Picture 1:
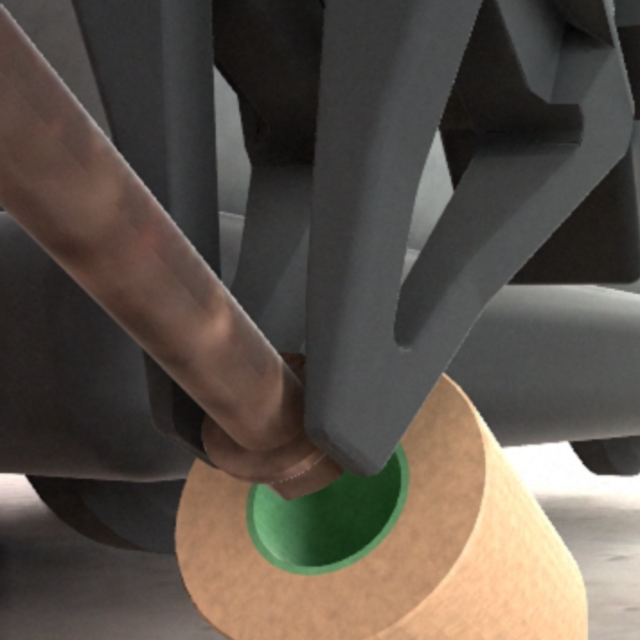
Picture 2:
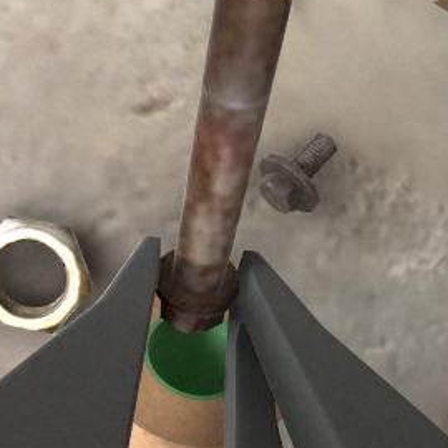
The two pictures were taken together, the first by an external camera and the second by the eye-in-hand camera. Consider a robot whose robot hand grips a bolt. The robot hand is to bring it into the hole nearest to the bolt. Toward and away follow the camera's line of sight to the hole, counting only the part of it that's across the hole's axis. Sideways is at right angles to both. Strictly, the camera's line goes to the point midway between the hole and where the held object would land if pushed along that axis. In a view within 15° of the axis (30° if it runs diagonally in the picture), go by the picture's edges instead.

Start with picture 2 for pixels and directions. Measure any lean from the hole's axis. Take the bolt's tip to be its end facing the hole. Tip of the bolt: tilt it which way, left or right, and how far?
4° to the left
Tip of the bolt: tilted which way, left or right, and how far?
4° to the right
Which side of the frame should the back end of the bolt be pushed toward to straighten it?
Right
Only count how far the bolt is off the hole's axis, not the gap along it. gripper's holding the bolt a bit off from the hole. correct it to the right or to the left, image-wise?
to the right
